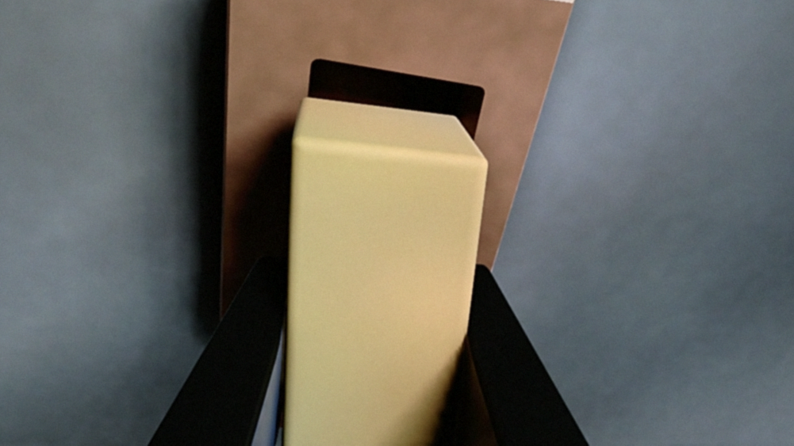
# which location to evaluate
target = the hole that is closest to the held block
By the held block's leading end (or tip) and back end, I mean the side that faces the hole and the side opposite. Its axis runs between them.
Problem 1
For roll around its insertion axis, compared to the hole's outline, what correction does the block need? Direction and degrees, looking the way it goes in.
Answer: Clockwise 3°

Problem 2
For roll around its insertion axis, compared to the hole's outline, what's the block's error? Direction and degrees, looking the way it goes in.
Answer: Counterclockwise 3°

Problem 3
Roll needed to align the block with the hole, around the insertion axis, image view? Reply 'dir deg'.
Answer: cw 3

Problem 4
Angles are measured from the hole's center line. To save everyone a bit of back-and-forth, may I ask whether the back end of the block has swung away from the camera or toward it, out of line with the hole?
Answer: Toward

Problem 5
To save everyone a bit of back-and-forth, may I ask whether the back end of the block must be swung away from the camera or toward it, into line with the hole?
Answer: Away

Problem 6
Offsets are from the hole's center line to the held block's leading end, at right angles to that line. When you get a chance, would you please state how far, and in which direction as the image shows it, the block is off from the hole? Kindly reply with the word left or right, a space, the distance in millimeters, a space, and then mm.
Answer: left 1.5 mm

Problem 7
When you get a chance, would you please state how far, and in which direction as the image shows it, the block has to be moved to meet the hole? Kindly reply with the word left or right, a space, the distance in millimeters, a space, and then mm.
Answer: right 1.5 mm
